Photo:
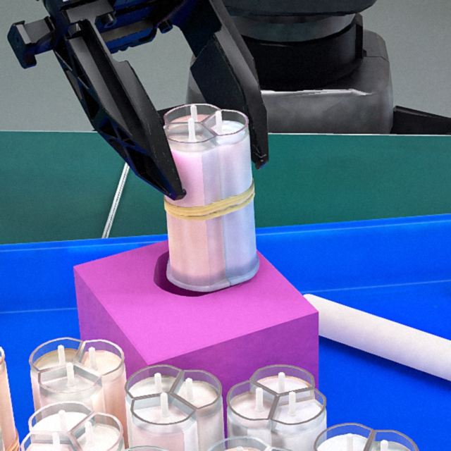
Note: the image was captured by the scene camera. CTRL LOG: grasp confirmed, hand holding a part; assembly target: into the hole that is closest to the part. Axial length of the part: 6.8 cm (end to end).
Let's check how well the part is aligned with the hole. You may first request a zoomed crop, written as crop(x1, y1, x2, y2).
crop(70, 50, 350, 330)
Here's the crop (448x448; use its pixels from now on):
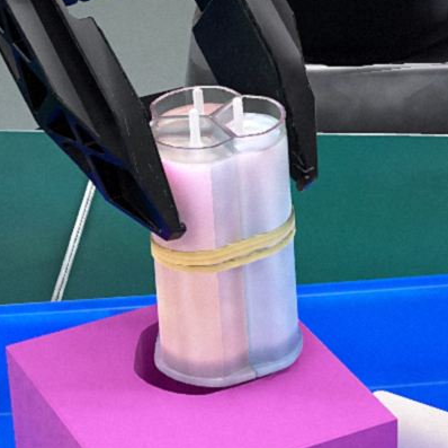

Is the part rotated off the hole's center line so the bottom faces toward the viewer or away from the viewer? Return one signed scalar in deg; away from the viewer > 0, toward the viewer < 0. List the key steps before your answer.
Bottom at (225, 346)
50 mm back along its center line: (214, 168)
If it were straight, that would be at (218, 169)
The difference has a component of 1.4 px away from the viewer
At about 1.96 px/mm, that's 1.4 / 1.96 = 0.7 mm
Its top leans asin(0.7 / 50) = 1° that way, so its bottom points toward the viewer
Answer: -1

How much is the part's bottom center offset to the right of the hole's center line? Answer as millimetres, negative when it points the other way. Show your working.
Bottom at (225, 346), hole at (206, 351)
Gap along the axis ≈ 0.8 mm
Pushed straight in, it lands at (226, 348)
Its miss has a component of 19.8 px to the right
Scale that way ≈ 3.98 px/mm
Offset = 19.8 / 3.98 = 5.0 mm
Answer: 5.0
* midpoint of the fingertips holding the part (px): (244, 211)
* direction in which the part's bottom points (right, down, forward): [0.05, 0.86, 0.50]
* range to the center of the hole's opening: 55.5 cm
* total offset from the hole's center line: 5.1 mm
